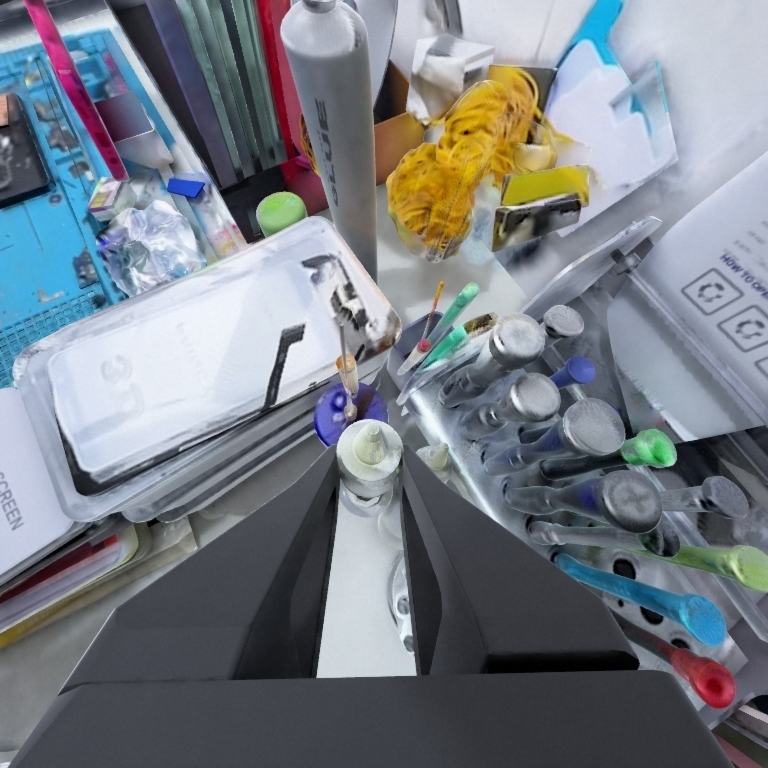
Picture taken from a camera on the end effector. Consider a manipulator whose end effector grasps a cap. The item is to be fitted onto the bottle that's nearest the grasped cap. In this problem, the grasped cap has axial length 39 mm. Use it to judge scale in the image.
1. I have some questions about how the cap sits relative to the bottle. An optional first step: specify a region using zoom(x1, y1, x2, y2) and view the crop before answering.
zoom(290, 400, 410, 520)
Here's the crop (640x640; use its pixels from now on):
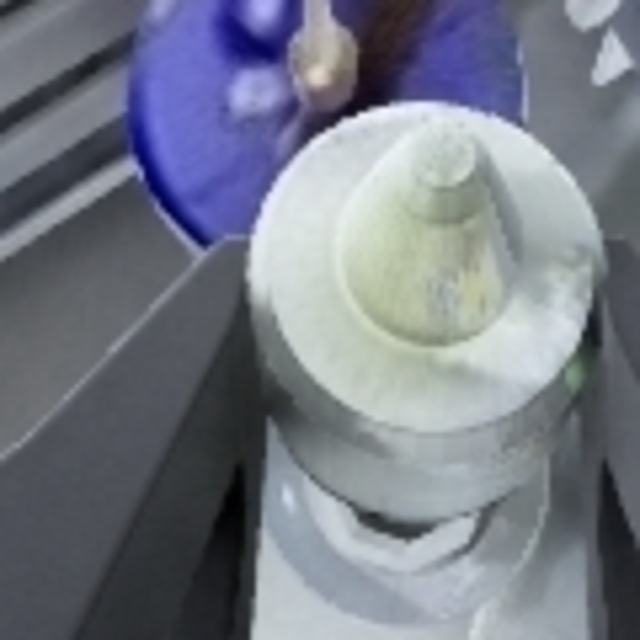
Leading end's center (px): [417, 360]
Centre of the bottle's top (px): [401, 477]
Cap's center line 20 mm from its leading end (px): [422, 267]
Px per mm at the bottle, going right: 9.9
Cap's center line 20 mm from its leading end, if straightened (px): [414, 353]
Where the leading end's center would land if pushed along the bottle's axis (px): [423, 372]
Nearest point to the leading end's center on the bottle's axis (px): [385, 513]

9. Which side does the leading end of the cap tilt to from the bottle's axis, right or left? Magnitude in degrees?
1° left

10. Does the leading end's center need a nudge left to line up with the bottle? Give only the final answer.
Yes

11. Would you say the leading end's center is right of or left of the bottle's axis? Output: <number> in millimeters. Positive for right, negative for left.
2.1

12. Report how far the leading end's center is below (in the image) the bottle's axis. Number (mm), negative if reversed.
-10.3

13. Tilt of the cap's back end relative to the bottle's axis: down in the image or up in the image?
Up

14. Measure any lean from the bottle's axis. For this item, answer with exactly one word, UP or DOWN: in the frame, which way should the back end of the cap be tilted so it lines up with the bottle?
DOWN
